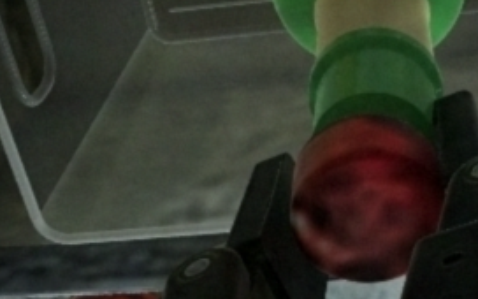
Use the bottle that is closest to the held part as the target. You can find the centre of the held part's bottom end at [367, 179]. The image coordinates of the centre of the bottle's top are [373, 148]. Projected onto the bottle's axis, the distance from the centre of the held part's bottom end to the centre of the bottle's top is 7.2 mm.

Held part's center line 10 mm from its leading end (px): [370, 212]
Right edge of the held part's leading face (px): [441, 180]
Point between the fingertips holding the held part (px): [379, 171]
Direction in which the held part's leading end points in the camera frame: [-0.02, -0.49, 0.87]
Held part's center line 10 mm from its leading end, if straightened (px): [365, 214]
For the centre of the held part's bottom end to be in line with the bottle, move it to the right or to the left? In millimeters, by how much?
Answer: Right, 0.9 mm
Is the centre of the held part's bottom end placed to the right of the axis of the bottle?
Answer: No
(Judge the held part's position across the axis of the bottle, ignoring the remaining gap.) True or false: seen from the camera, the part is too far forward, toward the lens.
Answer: False
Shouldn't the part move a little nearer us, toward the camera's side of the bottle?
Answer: Yes
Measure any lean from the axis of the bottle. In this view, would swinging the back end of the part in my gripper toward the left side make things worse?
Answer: No
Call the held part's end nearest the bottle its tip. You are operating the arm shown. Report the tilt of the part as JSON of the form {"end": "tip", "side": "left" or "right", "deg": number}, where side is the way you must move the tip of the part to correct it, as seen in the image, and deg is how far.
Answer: {"end": "tip", "side": "right", "deg": 4}
